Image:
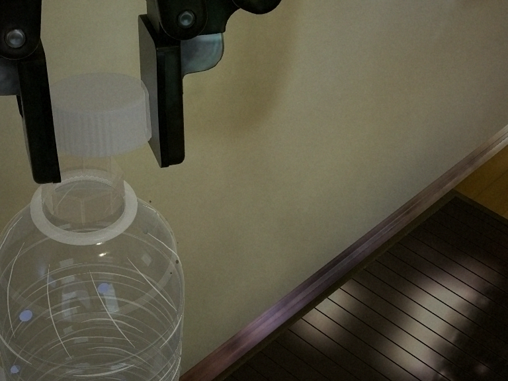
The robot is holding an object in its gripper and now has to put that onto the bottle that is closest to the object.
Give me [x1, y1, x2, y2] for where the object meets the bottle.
[0, 50, 240, 290]
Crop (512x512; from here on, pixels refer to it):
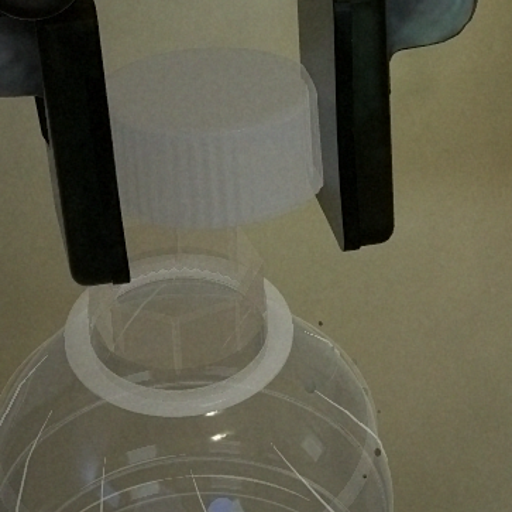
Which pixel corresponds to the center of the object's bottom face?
(214, 180)
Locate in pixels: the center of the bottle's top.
(175, 263)
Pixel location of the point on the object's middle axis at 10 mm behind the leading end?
(209, 109)
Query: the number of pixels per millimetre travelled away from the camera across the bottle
4.9
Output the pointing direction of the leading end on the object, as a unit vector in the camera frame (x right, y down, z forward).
[-0.01, 0.87, 0.49]
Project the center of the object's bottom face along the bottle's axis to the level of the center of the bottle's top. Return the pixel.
(218, 269)
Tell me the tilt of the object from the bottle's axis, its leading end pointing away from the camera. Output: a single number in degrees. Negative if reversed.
-15
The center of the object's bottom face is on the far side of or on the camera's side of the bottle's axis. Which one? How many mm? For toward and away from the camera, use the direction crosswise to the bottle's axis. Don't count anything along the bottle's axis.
Camera's side, 1.7 mm
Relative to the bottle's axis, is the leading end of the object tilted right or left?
Right
